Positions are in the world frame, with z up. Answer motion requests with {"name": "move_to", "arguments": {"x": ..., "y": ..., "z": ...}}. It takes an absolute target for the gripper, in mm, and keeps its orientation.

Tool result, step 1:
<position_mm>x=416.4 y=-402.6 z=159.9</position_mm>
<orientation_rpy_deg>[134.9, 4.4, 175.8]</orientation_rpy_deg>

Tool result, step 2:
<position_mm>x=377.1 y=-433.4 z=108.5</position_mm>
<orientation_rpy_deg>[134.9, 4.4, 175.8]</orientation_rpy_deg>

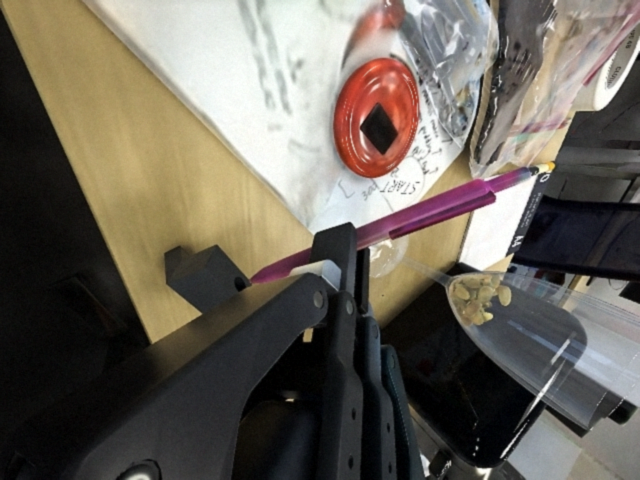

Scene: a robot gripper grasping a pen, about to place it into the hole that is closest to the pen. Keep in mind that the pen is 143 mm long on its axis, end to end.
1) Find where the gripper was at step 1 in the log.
x=416.4 y=-402.6 z=159.9
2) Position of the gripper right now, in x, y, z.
x=377.1 y=-433.4 z=108.5
